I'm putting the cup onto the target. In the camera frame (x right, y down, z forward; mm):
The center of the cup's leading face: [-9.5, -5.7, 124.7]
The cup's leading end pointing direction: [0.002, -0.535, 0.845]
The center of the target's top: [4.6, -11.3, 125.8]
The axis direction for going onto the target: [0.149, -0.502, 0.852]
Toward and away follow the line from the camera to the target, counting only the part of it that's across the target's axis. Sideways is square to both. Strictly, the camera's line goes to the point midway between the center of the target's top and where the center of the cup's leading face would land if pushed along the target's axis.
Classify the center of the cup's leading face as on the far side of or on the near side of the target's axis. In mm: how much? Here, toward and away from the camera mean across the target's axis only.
8.3 mm to the far side

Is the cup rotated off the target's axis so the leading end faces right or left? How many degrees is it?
9° left

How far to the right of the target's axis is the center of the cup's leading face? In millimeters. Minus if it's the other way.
-11.3
